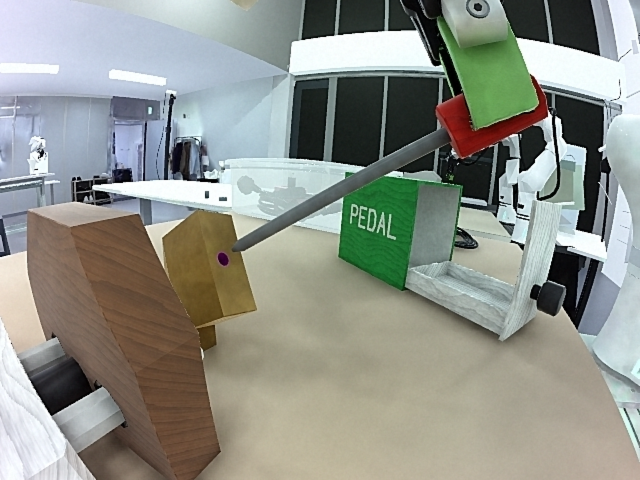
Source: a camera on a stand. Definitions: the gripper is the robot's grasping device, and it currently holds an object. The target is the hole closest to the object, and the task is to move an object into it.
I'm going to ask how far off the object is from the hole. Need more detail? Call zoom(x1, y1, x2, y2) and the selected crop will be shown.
zoom(190, 210, 290, 310)
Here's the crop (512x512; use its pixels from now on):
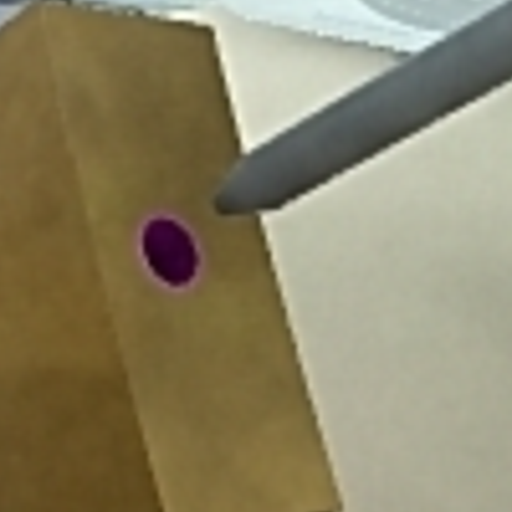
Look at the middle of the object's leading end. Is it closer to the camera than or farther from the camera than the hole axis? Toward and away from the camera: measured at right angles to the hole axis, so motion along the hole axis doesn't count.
farther
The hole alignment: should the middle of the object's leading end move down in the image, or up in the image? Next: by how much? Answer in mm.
1 mm down
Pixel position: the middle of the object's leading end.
x=219, y=205
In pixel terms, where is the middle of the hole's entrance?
x=170, y=251
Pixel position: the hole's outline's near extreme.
x=148, y=263
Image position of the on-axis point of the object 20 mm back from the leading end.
x=370, y=118
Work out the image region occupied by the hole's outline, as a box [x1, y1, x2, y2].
[142, 217, 197, 285]
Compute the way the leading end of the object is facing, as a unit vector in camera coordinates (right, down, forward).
[-0.81, 0.40, 0.42]
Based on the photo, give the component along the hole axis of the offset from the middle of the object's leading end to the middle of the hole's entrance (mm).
6
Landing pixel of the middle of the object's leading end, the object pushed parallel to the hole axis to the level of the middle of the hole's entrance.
x=177, y=229
